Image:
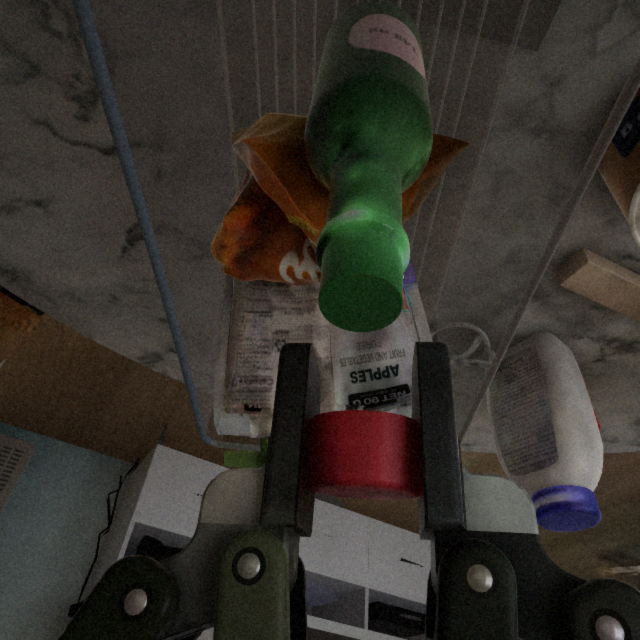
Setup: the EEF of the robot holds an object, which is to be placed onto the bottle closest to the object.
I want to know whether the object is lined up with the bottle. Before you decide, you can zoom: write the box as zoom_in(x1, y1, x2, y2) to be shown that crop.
zoom_in(220, 210, 560, 550)
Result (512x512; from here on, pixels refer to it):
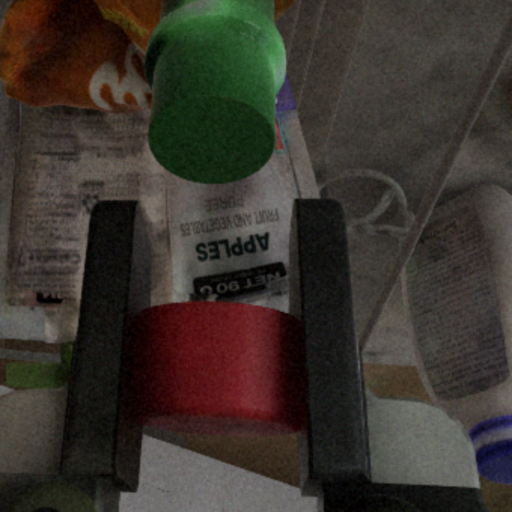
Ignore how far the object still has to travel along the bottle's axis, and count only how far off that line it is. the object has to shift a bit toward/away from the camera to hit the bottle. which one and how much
toward, 5.3 mm
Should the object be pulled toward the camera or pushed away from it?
pulled
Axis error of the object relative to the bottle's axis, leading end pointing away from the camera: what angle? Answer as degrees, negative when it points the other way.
-17
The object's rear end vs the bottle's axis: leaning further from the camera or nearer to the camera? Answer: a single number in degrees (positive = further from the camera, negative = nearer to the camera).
17
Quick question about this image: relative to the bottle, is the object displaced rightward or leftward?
It's displaced rightward.
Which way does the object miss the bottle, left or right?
right
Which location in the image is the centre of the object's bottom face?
x=217, y=323
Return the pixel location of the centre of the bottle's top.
x=211, y=142
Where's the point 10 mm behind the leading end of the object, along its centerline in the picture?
x=215, y=395
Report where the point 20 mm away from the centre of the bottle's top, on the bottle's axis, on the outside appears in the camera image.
x=206, y=239
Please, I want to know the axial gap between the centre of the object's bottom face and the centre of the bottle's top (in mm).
30.9 mm
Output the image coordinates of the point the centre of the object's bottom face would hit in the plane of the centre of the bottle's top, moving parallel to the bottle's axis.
x=222, y=164
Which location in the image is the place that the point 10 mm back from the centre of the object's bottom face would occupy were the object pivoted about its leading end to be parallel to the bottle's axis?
x=215, y=388
